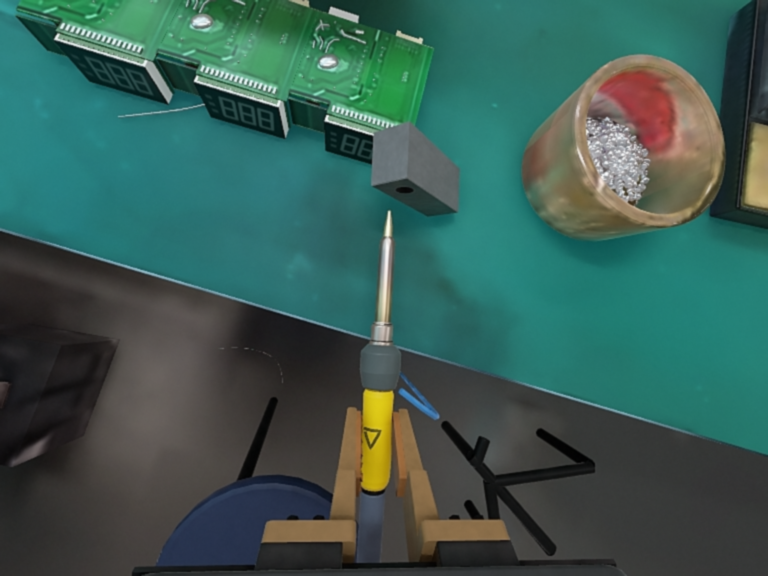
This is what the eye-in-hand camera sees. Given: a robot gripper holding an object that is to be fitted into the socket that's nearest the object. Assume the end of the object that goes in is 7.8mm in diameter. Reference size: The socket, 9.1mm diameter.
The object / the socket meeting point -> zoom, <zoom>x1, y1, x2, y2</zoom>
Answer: <zoom>340, 160, 440, 260</zoom>
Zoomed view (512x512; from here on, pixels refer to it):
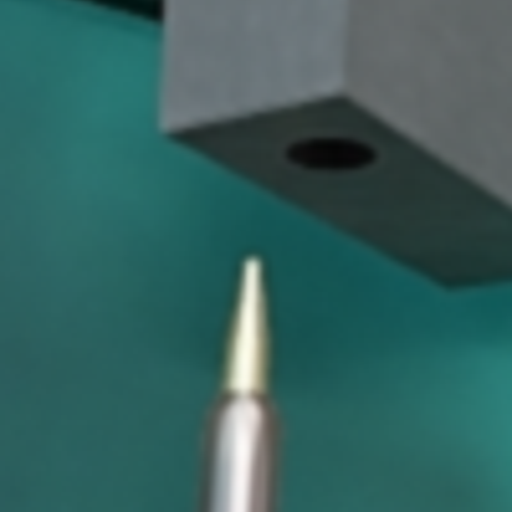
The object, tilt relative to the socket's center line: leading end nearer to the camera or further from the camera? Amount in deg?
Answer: further, 0.2 degrees
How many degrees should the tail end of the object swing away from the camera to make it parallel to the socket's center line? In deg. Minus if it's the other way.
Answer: 0.2
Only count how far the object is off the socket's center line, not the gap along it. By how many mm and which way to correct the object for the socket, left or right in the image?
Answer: 7.2 mm right
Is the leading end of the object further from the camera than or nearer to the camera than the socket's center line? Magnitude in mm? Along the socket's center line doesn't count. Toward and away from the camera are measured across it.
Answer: further, 0.3 mm
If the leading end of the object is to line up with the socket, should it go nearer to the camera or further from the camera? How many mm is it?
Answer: nearer, 0.3 mm
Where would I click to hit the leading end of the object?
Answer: (252, 257)
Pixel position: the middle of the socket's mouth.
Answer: (330, 154)
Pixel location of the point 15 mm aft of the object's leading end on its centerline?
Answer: (243, 408)
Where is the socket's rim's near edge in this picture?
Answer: (332, 137)
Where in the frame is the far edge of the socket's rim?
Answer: (329, 171)
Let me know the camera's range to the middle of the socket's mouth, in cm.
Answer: 18.0 cm
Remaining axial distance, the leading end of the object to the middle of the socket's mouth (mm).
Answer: 10.5 mm
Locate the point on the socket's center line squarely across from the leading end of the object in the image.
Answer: (326, 259)
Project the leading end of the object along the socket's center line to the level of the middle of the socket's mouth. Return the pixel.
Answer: (257, 153)
